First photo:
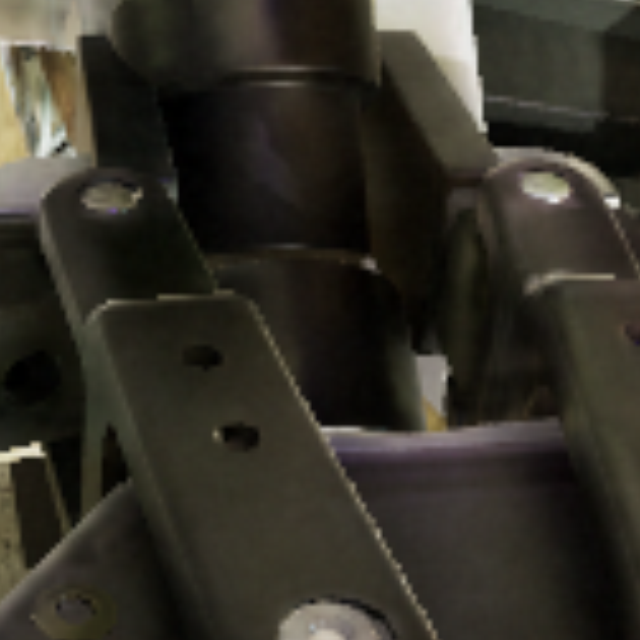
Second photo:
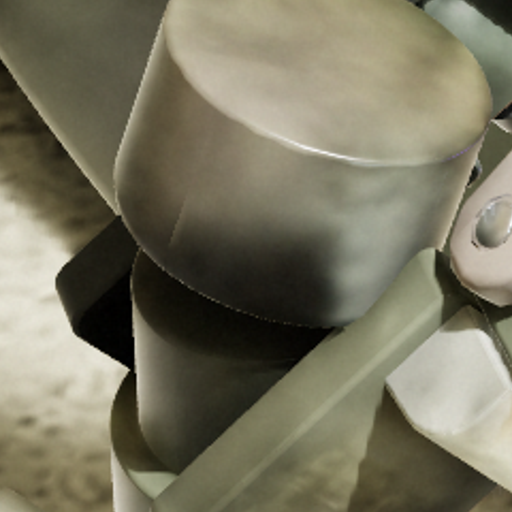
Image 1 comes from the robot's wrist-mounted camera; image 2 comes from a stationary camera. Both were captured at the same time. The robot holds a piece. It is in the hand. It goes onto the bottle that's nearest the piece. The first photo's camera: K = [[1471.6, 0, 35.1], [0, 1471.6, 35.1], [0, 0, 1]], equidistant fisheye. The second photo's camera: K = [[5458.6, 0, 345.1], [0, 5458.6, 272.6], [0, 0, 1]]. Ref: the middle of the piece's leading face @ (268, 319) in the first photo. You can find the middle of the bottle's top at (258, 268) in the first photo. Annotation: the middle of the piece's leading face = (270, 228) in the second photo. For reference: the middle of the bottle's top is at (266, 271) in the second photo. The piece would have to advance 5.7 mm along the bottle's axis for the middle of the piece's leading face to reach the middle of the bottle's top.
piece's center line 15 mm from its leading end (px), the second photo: (317, 94)
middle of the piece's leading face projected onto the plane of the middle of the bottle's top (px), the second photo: (272, 275)
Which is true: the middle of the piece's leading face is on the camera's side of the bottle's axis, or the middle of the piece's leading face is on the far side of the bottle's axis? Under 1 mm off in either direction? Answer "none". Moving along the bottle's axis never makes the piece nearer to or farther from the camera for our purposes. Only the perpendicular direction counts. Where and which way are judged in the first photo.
none
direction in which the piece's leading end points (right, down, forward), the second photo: [-0.29, 0.78, 0.55]
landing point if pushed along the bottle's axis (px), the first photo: (265, 267)
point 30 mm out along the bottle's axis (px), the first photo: (273, 544)
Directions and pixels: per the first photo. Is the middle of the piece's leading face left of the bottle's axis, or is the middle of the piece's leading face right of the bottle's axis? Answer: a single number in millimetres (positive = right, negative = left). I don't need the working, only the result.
0.7
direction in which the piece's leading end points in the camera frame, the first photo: [-0.02, -0.80, 0.60]
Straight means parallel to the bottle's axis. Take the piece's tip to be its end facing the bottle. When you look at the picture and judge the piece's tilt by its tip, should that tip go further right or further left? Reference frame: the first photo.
The tip should go further right.
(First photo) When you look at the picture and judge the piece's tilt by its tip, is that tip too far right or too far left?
The tip is too far left.
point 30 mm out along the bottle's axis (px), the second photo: (257, 14)
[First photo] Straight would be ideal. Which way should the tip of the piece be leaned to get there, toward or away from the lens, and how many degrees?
Toward the lens, 18.6°
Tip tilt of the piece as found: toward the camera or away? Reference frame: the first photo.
As found, the tip is tilted 18.6° away from the camera.
